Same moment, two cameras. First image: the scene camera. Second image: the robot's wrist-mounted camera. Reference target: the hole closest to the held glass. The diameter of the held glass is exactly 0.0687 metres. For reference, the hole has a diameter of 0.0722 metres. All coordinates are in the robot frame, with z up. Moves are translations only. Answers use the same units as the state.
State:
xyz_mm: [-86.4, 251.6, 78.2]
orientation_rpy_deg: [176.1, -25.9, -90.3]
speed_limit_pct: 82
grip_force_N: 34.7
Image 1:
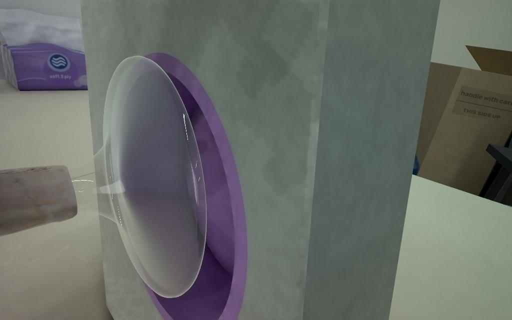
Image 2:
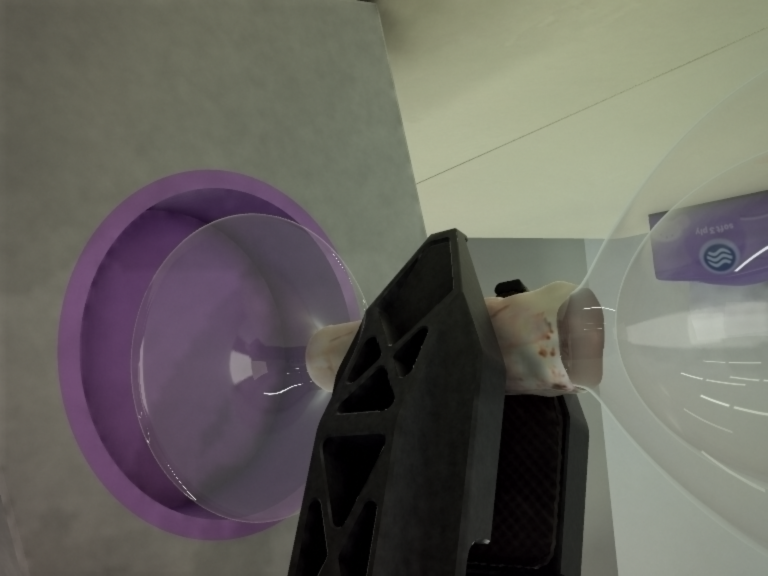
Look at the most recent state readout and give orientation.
[176.1, -25.9, -90.3]
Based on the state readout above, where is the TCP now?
[-86.4, 251.6, 78.2]
